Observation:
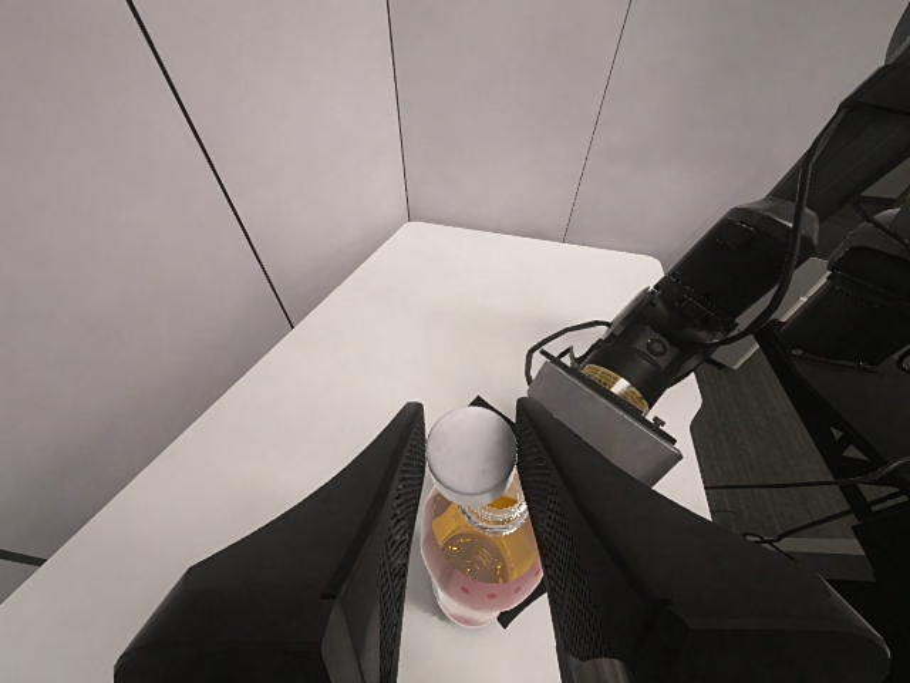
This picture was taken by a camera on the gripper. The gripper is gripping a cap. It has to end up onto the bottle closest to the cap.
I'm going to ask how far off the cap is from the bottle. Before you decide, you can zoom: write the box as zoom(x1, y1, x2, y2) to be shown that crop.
zoom(350, 360, 570, 580)
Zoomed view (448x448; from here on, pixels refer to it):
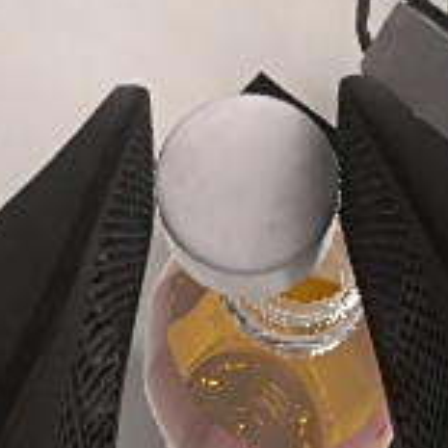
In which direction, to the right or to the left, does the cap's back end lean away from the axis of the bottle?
left
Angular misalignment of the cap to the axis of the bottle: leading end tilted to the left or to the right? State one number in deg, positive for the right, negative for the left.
4
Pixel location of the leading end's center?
[248, 204]
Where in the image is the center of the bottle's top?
[297, 236]
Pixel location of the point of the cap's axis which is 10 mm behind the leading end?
[246, 179]
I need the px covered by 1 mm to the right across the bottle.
5.8
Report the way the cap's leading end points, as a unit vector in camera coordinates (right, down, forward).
[0.07, 0.69, 0.72]
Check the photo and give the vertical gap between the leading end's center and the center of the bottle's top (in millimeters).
5
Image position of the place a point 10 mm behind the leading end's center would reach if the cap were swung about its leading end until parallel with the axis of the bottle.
[250, 177]
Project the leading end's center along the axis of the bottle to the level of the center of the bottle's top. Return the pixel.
[246, 217]
